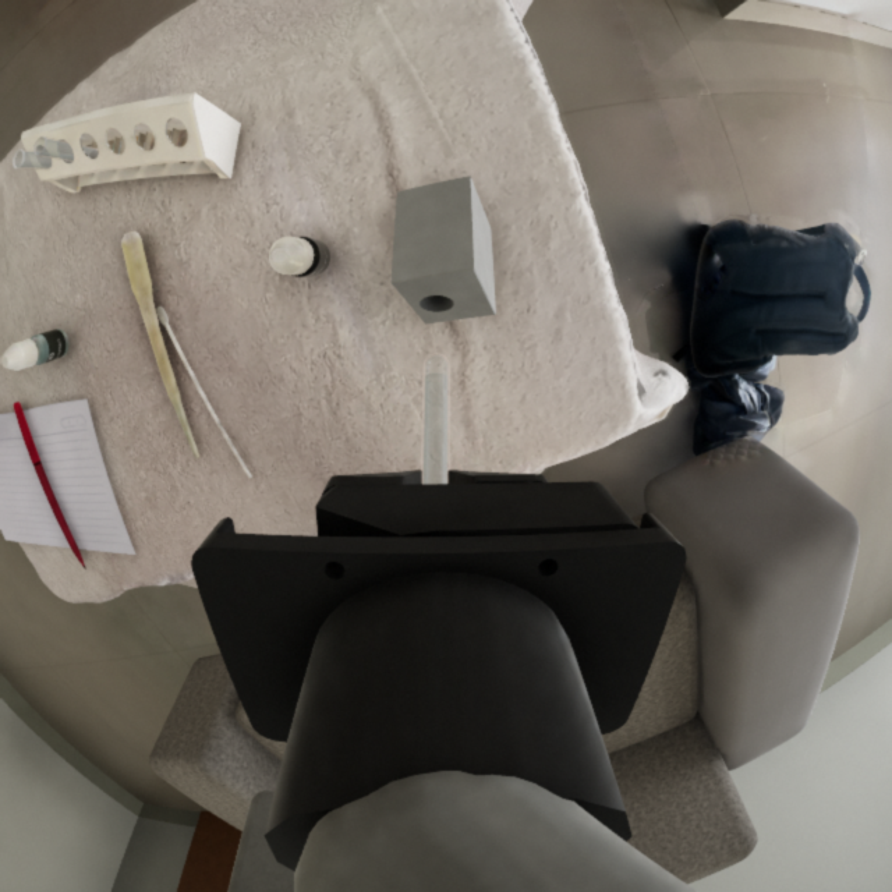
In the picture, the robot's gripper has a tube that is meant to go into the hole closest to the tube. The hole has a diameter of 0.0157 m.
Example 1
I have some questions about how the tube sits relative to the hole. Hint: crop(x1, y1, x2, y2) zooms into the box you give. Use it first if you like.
crop(340, 280, 530, 470)
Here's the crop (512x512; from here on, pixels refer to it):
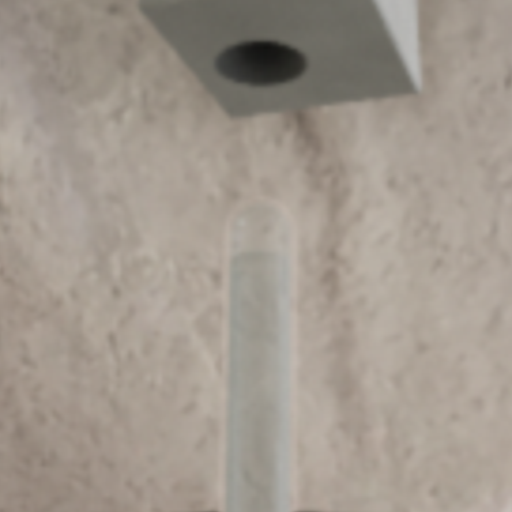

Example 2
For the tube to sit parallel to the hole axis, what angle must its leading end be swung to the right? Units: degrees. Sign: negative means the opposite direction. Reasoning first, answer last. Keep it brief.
Leading end at (261, 200)
50 mm back along its center line: (257, 500)
If it were straight, that would be at (260, 503)
The difference has a component of 2.7 px to the left
At about 6.53 px/mm, that's 2.7 / 6.53 = 0.4 mm
Its tail end leans asin(0.4 / 50) = 0° that way
Final answer: 0

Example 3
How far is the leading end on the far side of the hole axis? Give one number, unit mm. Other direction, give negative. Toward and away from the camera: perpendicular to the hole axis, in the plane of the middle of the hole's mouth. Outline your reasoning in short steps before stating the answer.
Leading end at (261, 200), hole at (260, 64)
Gap along the axis ≈ 24.5 mm
Pushed straight in, it lands at (262, 70)
Its miss has a component of 5.9 px further from the camera
Scale that way ≈ 2.77 px/mm
Offset = 5.9 / 2.77 = 2.1 mm
Final answer: 2.1
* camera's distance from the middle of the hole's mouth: 21.0 cm
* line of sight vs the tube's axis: 65 deg
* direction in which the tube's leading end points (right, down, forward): [0.01, -0.97, 0.24]
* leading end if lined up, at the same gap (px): (260, 195)
